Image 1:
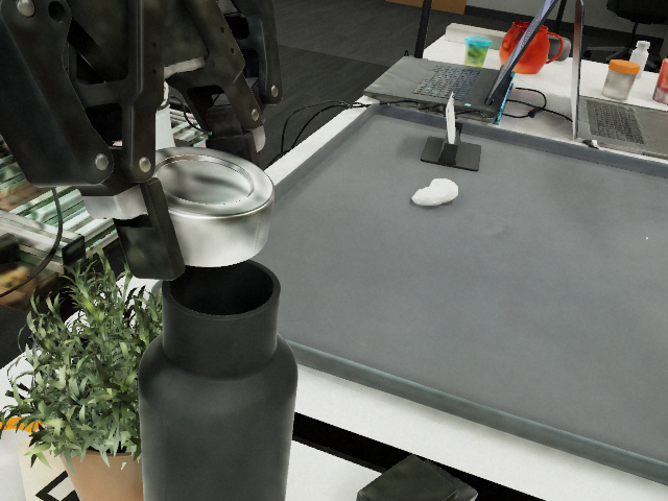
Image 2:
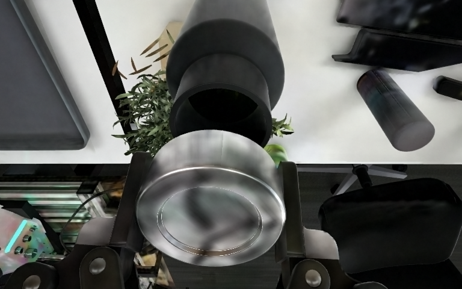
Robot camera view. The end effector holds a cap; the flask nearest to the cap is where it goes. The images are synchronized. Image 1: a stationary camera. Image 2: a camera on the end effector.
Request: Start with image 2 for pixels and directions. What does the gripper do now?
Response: Tilt the cap's tail end 7° further from the camera, pivoting on its leading end. Move the cap 13.1 mm nearer to the camera. Then slide it straight on.
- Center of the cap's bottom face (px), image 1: [198, 226]
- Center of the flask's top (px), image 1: [222, 284]
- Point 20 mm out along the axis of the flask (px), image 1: [223, 243]
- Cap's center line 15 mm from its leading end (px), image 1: [202, 194]
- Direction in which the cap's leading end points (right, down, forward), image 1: [-0.22, 0.82, 0.53]
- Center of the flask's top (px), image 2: [220, 129]
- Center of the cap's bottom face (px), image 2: [214, 183]
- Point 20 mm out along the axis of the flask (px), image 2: [217, 158]
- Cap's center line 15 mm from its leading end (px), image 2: [211, 209]
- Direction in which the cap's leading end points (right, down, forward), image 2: [0.02, -0.57, 0.82]
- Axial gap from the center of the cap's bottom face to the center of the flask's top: 22.9 mm
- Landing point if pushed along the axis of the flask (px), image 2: [217, 149]
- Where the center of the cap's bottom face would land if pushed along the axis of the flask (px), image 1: [197, 273]
